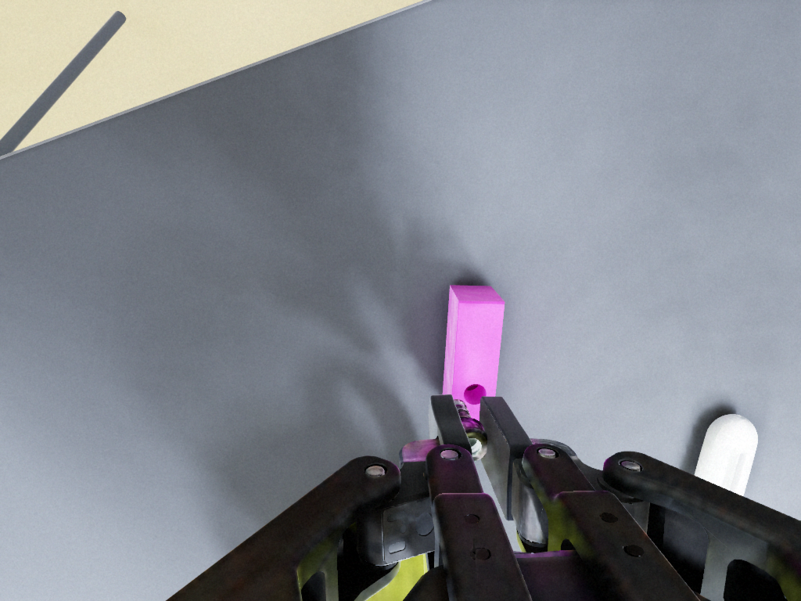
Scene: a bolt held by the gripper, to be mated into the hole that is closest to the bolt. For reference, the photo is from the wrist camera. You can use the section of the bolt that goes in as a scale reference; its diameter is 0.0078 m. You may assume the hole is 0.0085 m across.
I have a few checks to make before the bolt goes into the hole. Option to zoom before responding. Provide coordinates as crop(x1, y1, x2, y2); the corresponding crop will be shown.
crop(400, 340, 500, 440)
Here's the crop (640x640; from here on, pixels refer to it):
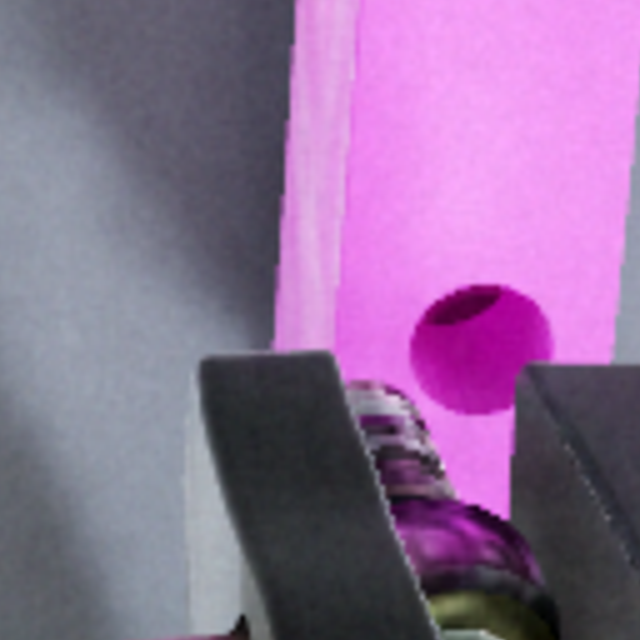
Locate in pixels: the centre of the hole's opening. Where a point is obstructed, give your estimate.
(481, 350)
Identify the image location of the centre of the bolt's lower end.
(358, 440)
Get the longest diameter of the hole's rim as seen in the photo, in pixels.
147
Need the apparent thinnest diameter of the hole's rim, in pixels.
130
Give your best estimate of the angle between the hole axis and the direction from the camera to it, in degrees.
29
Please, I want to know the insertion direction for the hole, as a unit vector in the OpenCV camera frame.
[-0.04, -0.28, 0.96]
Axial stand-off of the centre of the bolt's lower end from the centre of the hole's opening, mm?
5.1 mm
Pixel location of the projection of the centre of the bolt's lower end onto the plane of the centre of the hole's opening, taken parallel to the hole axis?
(344, 397)
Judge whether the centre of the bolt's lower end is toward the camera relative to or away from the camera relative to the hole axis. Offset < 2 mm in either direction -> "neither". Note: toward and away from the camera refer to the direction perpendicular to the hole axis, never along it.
neither
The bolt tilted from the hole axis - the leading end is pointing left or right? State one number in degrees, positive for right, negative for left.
-2
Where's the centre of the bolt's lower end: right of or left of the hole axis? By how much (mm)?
8.5 mm left
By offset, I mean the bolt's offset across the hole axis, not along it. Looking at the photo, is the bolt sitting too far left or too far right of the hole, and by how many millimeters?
Too far left, 8.5 mm
